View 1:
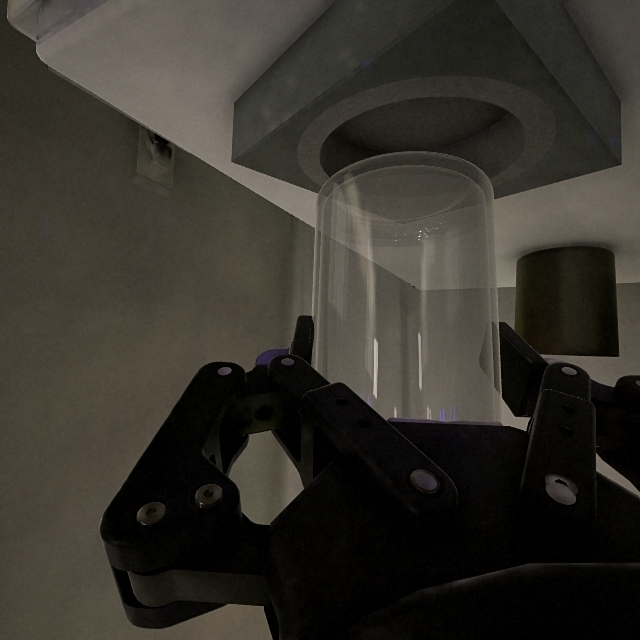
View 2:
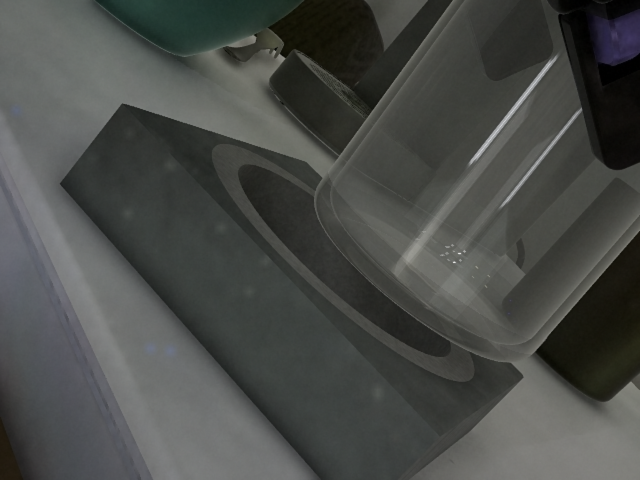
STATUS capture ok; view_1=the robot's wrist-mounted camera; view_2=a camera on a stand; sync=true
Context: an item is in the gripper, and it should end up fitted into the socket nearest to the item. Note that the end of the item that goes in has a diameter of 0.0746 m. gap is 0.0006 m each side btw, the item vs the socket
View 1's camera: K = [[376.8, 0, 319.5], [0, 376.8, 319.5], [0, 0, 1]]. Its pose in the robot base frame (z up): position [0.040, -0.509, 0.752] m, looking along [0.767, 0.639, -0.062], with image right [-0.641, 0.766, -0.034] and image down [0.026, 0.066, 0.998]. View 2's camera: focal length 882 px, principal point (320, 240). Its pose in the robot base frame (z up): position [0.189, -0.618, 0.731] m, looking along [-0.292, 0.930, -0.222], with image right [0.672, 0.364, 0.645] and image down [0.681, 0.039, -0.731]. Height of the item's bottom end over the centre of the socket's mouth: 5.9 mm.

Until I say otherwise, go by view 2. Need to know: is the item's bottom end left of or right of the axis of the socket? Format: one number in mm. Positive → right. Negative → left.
18.0
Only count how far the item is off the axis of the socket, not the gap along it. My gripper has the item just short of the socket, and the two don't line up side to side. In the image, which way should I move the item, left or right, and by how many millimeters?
Left, 18.0 mm
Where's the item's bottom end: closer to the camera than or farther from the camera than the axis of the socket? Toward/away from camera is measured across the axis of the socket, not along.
Farther
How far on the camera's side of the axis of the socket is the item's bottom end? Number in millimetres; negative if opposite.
-6.9
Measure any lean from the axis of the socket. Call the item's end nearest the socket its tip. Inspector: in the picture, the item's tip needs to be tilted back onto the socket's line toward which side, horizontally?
Left
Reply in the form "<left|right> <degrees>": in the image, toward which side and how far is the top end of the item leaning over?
left 4
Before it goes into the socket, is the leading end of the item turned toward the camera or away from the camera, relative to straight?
away
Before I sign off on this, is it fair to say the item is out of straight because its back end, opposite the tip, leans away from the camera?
No
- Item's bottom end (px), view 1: (400, 193)
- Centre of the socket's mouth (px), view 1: (416, 159)
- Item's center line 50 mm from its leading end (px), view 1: (400, 305)
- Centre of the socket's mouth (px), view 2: (347, 256)
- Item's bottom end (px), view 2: (413, 281)
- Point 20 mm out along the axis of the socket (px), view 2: (395, 202)
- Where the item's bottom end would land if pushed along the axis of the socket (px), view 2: (398, 296)
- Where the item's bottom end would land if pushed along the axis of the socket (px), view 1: (400, 180)
